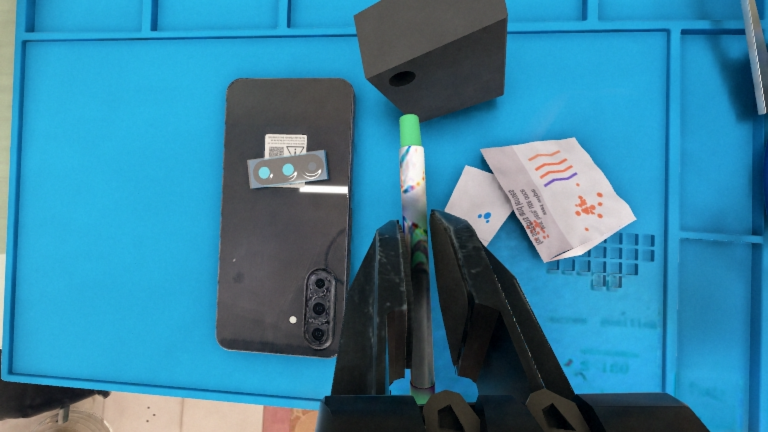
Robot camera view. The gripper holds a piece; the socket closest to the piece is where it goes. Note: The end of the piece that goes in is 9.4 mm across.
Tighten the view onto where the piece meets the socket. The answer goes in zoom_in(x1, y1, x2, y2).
zoom_in(310, 0, 490, 180)
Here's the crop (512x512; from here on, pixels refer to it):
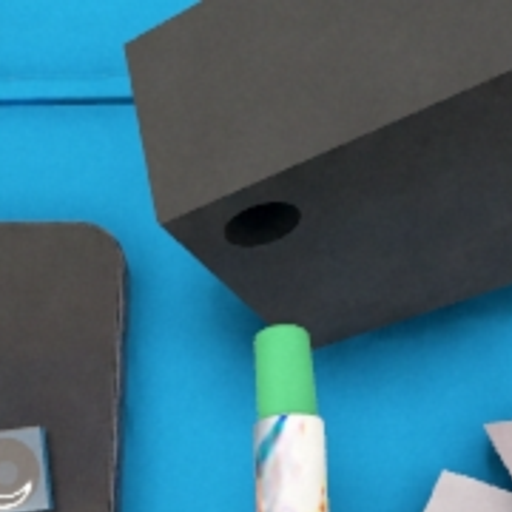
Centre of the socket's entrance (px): [262, 225]
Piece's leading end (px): [281, 333]
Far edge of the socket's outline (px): [265, 244]
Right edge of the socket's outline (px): [301, 214]
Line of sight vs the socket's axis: 63°
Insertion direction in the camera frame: [-0.18, -0.98, 0.02]
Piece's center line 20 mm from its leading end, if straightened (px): [309, 480]
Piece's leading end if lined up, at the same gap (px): [283, 337]
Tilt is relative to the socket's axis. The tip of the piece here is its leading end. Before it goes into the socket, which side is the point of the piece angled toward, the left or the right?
It's angled toward the right.
